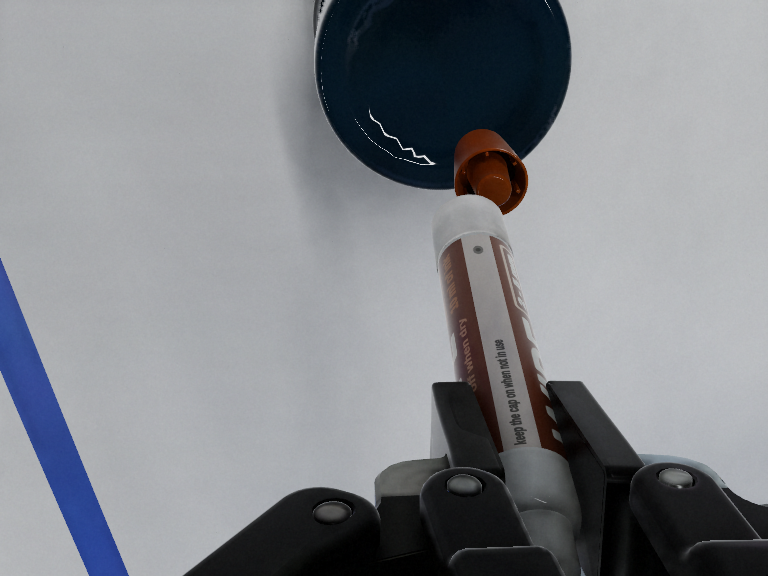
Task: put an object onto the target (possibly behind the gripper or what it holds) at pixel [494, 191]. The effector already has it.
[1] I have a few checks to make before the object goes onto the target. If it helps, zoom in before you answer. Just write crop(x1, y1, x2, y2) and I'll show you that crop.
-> crop(370, 150, 560, 340)
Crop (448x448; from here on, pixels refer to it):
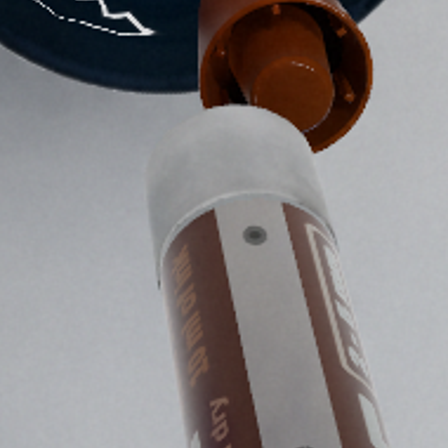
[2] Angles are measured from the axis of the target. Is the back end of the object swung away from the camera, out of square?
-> Yes
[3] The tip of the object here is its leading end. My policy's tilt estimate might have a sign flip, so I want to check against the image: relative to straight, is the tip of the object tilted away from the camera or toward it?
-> The tip is tilted toward the camera.
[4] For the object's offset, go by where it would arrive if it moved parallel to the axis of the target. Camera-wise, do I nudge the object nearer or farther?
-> nearer
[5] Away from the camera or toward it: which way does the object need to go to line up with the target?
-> toward
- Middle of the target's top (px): [293, 98]
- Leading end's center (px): [228, 178]
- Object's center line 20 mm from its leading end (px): [253, 291]
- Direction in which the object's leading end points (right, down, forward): [-0.04, -0.60, 0.80]
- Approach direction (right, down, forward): [-0.02, -0.45, 0.89]
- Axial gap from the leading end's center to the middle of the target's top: 5.9 mm
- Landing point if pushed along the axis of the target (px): [223, 156]
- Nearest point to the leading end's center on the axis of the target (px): [300, 119]
